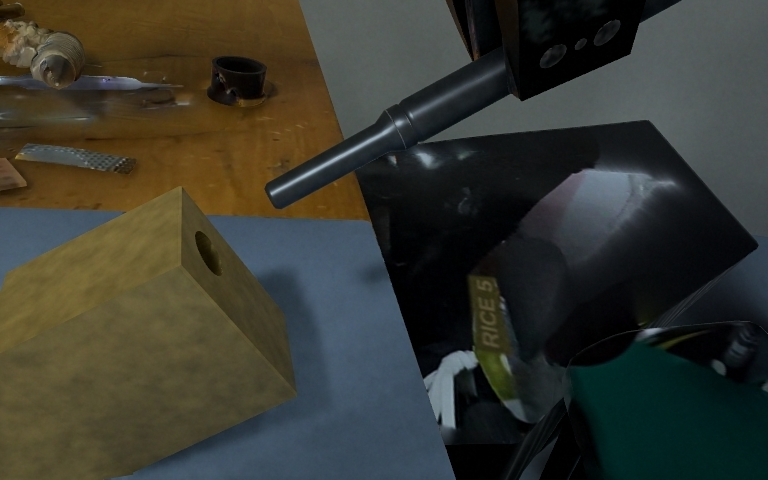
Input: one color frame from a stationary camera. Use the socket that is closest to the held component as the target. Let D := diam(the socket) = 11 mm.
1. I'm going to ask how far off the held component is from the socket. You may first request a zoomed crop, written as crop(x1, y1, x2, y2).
crop(110, 60, 450, 400)
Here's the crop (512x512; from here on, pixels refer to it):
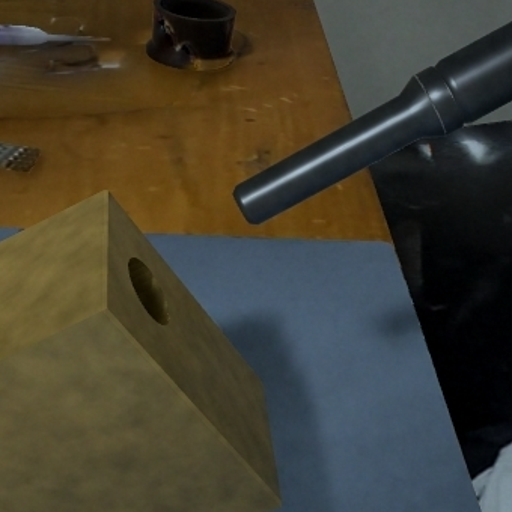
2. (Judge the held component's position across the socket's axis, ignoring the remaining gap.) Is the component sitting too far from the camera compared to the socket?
Yes
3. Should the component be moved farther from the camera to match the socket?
No
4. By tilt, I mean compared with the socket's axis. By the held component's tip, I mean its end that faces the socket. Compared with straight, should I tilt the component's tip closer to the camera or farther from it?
Farther from the camera.
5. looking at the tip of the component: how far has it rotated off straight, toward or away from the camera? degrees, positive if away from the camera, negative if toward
-6.2°
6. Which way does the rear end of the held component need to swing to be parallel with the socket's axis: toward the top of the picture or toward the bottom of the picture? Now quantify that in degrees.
down, 2.5°
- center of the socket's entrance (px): (149, 291)
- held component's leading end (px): (241, 208)
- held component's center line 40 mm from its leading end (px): (482, 77)
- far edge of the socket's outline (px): (159, 285)
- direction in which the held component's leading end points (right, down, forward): [-0.88, 0.48, -0.02]
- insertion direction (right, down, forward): [-0.90, 0.43, 0.08]
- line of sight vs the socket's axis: 71.6°
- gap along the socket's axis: 0.017 m
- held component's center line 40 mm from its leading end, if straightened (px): (490, 85)
